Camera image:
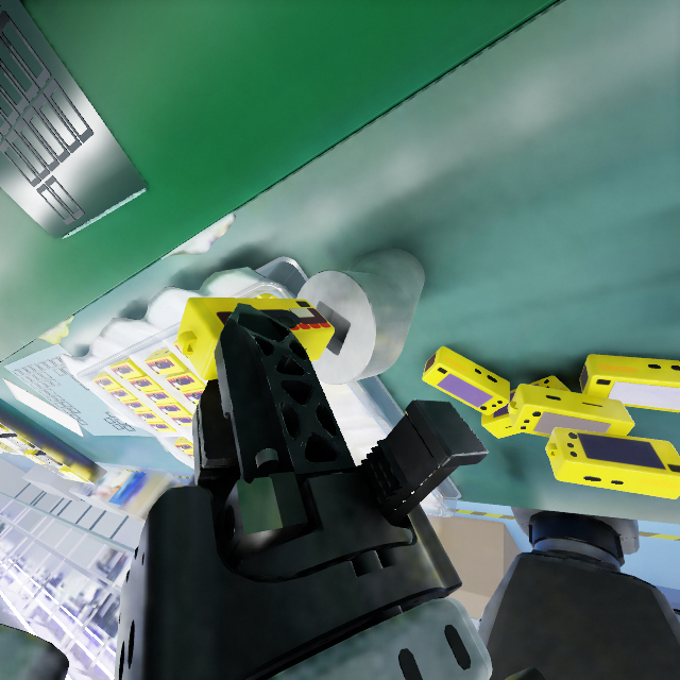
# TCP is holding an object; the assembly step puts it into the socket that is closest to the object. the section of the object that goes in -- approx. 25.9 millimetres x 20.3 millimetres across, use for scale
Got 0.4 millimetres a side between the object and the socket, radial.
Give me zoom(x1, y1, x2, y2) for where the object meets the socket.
zoom(130, 190, 430, 490)
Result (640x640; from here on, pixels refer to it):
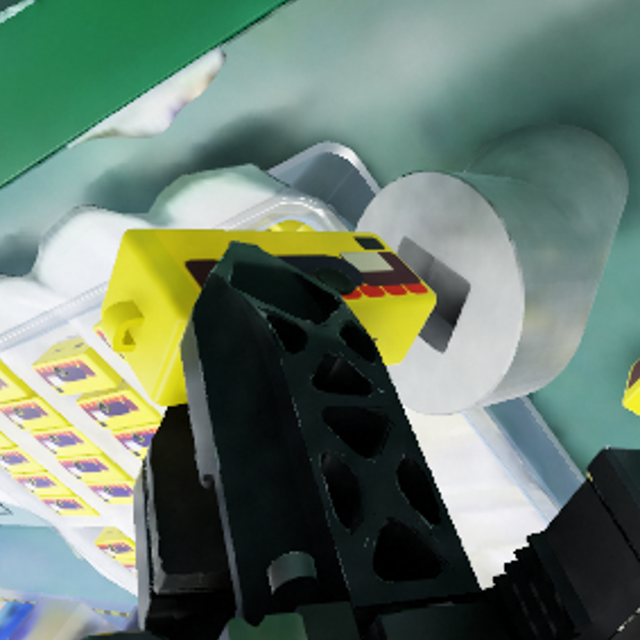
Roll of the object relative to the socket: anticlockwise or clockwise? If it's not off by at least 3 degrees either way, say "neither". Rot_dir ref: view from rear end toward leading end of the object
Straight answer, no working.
clockwise
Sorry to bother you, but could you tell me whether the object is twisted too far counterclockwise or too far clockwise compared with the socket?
Clockwise
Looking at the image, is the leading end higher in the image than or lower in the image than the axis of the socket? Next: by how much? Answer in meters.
higher, 0.0001 m
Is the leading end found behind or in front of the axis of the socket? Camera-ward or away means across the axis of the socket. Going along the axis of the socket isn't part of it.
in front
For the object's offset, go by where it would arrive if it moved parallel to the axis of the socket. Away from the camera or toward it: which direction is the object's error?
Toward the camera.
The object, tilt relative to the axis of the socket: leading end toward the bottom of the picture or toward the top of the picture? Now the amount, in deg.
0 degrees
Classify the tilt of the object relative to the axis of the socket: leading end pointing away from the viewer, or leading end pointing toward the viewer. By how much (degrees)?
away, 1 degree
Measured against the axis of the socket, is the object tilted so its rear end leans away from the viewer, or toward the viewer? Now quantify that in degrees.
toward, 1 degree
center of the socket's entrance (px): (422, 294)
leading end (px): (390, 297)
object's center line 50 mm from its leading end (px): (194, 312)
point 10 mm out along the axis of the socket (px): (395, 297)
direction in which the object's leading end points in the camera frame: [0.65, -0.08, 0.76]
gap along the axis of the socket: 0.0176 m
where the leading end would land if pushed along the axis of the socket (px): (441, 292)
